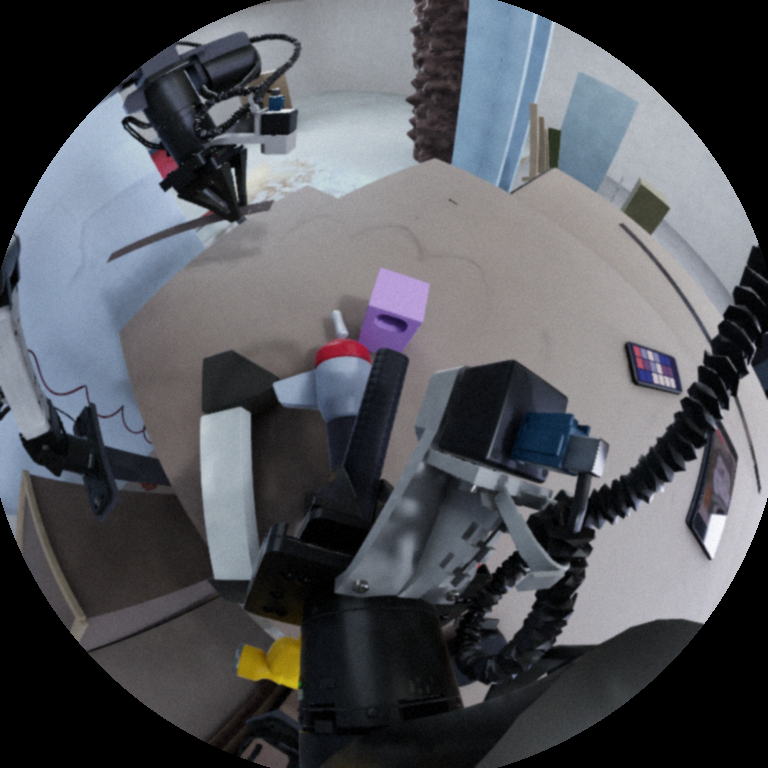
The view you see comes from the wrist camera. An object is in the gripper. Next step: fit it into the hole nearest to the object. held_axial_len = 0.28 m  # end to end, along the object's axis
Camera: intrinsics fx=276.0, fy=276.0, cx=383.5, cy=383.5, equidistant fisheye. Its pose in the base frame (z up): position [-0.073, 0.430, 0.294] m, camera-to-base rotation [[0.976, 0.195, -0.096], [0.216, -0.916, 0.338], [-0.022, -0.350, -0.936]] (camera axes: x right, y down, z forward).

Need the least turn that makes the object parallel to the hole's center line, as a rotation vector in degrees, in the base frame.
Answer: [10, 0, 1]

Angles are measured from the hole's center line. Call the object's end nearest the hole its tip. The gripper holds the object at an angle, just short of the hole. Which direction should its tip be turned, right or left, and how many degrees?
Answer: Left, 2 degrees

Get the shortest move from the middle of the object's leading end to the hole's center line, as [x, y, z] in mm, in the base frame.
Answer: [-8.9, 0.0, -7.3]

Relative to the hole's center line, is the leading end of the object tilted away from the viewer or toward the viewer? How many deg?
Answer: Away, 10°

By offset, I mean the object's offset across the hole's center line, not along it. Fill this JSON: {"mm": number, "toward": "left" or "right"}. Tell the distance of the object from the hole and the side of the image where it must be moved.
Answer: {"mm": 8, "toward": "left"}

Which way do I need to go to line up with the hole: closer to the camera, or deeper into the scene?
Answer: Deeper into the scene.

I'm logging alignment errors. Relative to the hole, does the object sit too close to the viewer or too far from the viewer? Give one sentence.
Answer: It sits too close to the viewer.

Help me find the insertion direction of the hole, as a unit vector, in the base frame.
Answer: [0.00, 1.00, 0.00]

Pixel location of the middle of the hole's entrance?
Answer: (390, 323)

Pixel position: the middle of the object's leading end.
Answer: (392, 356)

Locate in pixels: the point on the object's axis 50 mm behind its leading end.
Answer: (378, 408)

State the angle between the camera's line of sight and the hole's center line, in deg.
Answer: 58°

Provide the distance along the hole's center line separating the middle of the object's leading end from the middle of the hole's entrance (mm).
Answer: 37 mm

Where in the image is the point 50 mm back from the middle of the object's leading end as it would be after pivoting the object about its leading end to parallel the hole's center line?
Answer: (379, 412)

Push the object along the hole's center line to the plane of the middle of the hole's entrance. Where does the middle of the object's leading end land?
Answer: (400, 321)
